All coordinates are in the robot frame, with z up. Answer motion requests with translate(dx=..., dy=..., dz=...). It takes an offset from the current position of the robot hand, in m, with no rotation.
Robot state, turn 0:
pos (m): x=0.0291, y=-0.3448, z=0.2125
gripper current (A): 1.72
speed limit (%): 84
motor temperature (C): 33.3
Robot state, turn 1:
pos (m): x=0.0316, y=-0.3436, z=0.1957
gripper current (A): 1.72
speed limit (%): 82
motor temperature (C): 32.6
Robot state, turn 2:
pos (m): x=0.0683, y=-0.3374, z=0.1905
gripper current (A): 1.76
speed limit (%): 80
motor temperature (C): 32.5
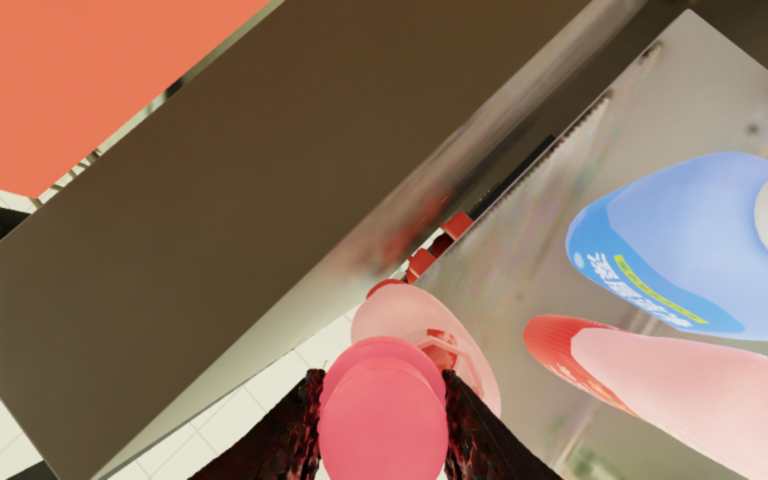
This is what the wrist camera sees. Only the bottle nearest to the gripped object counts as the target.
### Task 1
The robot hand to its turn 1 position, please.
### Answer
translate(dx=-0.0367, dy=-0.0062, dz=0.0052)
